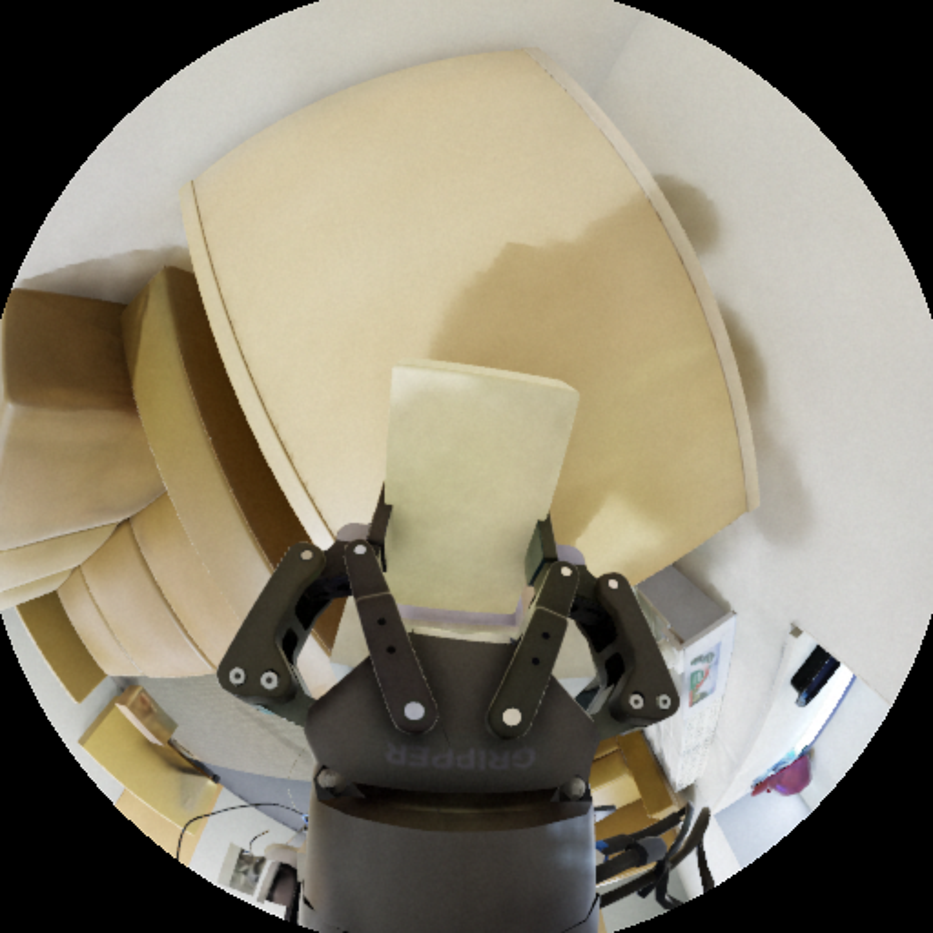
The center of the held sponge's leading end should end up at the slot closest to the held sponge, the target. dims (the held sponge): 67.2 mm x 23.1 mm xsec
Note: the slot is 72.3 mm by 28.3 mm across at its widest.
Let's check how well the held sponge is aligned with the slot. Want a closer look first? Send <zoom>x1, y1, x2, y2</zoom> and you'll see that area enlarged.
<zoom>240, 290, 670, 720</zoom>
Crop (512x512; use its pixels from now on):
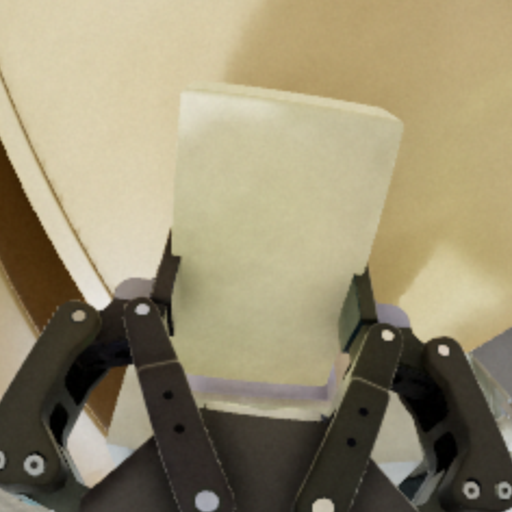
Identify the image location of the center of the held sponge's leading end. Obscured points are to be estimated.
[249, 363]
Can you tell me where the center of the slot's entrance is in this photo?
[258, 371]
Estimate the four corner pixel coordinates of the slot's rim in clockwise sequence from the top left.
[183, 340], [332, 353], [339, 400], [173, 388]
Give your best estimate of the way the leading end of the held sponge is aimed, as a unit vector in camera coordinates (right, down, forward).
[-0.14, 0.90, 0.41]
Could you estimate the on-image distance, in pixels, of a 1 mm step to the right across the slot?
2.2
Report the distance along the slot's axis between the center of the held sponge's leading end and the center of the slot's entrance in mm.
5.5 mm
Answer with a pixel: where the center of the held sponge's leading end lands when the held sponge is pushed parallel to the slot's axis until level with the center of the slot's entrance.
[248, 370]
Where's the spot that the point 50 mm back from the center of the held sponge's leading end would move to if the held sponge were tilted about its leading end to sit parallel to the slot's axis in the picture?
[262, 279]
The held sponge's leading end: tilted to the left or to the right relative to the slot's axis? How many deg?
Left, 1°
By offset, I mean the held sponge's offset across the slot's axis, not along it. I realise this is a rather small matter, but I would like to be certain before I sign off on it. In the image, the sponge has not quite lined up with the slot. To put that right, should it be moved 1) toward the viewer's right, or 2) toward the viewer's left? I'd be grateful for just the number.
1
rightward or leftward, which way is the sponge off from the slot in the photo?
leftward
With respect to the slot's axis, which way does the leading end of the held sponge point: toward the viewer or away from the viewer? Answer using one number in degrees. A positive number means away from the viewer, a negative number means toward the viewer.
-6
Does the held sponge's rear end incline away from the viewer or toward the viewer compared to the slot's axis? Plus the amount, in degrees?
Away, 6°
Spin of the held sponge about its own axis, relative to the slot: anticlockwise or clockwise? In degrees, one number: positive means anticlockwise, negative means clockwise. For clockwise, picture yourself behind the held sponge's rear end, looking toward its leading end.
0
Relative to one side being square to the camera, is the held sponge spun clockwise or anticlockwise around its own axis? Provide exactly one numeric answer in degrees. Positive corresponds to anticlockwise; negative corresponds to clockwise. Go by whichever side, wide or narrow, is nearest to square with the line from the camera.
6
